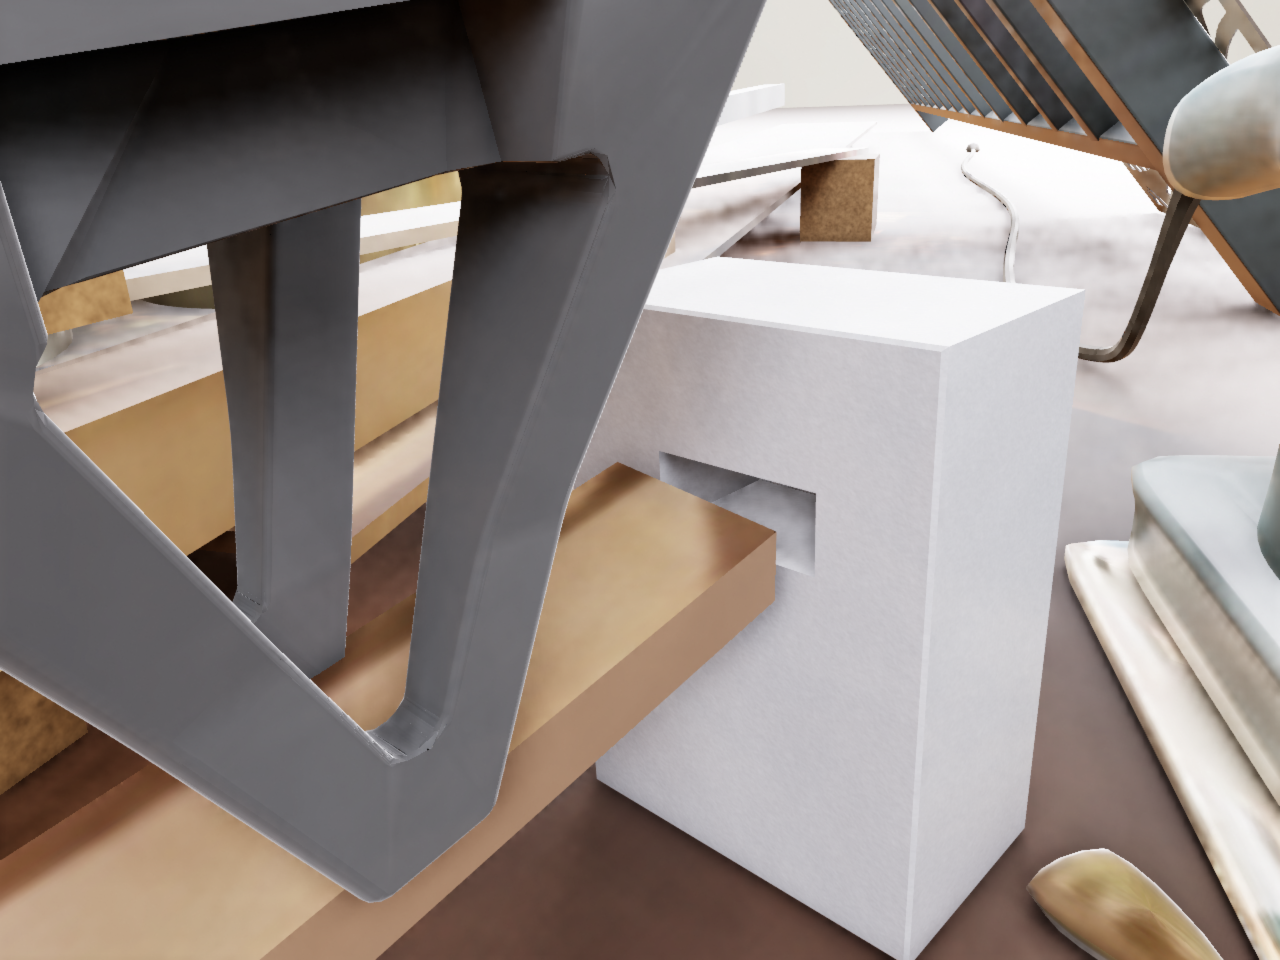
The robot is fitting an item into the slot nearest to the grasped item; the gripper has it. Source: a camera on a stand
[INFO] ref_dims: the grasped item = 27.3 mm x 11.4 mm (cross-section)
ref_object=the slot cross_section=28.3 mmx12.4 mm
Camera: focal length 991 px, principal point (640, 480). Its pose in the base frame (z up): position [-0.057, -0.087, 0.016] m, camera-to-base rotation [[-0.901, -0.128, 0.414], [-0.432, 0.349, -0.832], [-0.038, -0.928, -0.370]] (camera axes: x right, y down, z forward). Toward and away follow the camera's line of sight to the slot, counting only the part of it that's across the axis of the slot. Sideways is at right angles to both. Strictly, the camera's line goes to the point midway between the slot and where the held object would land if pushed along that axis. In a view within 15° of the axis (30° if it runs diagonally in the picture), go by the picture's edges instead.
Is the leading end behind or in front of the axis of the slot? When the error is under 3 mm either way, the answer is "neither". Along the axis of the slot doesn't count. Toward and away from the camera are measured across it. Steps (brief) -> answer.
Leading end at (693, 528), slot at (732, 510)
Gap along the axis ≈ 9.0 mm
Pushed straight in, it lands at (734, 508)
Its miss has a component of 2.8 px toward the viewer
Scale that way ≈ 4.99 px/mm
Offset = 2.8 / 4.99 = 0.6 mm
So: neither

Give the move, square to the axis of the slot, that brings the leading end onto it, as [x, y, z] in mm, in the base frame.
[0.3, -0.1, -0.5]

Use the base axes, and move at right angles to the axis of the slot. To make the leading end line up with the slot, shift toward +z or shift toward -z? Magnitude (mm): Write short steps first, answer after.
Move toward the bottom of the picture ≈ 0.2 mm, along [-0.54, 0.18, -0.82]
Move away from the viewer ≈ 0.6 mm, along [0.78, -0.26, -0.57]
z: 0.2 × -0.82 + 0.6 × -0.57 = -0.5 mm
So: 0.5 mm -z

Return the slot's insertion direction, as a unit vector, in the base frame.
[-0.31, -0.95, 0.00]

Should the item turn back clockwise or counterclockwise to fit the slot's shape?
counterclockwise

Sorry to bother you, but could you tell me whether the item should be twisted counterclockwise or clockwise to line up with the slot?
Counterclockwise

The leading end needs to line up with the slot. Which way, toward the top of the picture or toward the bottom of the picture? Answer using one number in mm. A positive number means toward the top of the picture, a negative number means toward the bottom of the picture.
-0.2

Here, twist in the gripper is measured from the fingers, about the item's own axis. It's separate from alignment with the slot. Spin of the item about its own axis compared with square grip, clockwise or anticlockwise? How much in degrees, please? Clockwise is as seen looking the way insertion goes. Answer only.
7° clockwise

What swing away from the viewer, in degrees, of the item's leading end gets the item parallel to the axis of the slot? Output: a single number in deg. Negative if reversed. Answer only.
5

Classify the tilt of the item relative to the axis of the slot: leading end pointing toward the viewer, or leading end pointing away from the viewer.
Toward

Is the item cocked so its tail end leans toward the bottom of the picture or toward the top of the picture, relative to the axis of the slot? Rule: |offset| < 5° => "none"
Down
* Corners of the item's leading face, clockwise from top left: (617, 461), (776, 531), (774, 600), (622, 526)
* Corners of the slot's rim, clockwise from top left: (658, 450), (816, 493), (814, 577), (662, 525)
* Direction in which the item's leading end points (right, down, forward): [0.66, -0.45, 0.60]
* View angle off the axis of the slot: 45°
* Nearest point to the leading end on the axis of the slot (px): (691, 531)
